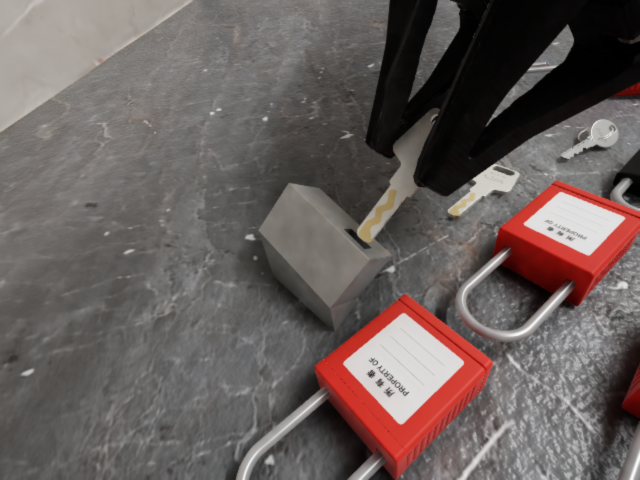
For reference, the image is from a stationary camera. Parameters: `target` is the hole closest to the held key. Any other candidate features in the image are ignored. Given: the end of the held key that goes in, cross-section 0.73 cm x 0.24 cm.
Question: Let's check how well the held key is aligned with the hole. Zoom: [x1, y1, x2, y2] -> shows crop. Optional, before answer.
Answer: [300, 150, 440, 290]
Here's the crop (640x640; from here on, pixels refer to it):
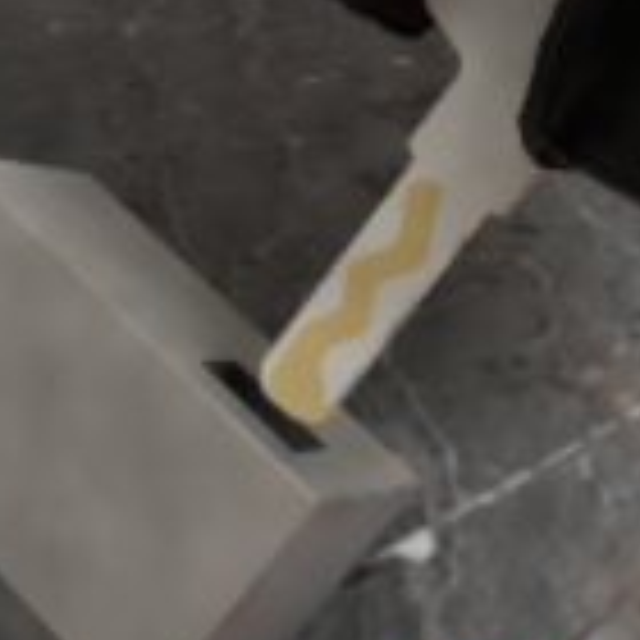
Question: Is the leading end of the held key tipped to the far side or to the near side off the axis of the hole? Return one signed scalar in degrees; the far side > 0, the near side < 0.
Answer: -7
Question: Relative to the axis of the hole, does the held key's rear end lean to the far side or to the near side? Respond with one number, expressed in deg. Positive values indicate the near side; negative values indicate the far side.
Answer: -7
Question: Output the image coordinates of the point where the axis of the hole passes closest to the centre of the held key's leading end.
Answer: (282, 380)
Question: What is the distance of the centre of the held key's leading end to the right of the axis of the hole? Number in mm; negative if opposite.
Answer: 2
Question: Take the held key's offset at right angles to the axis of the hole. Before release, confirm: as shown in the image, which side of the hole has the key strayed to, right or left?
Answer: Right
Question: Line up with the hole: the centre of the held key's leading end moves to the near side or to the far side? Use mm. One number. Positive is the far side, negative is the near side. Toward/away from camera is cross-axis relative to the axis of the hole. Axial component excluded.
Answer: 6
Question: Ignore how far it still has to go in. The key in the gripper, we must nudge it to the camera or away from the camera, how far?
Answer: Away from the camera, 6 mm.
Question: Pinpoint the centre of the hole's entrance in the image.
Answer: (263, 404)
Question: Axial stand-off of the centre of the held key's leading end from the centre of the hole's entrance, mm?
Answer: 3 mm
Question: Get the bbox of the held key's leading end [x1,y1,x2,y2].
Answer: [248, 382, 320, 436]
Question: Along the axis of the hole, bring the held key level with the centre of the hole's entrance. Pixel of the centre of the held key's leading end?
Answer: (264, 434)
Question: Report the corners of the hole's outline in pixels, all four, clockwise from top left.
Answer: (197, 359), (234, 359), (329, 449), (295, 452)
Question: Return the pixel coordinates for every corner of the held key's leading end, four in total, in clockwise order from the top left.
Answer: (248, 382), (259, 384), (320, 436), (310, 435)
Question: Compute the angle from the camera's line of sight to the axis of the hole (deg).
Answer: 73
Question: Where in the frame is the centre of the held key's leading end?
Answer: (284, 409)
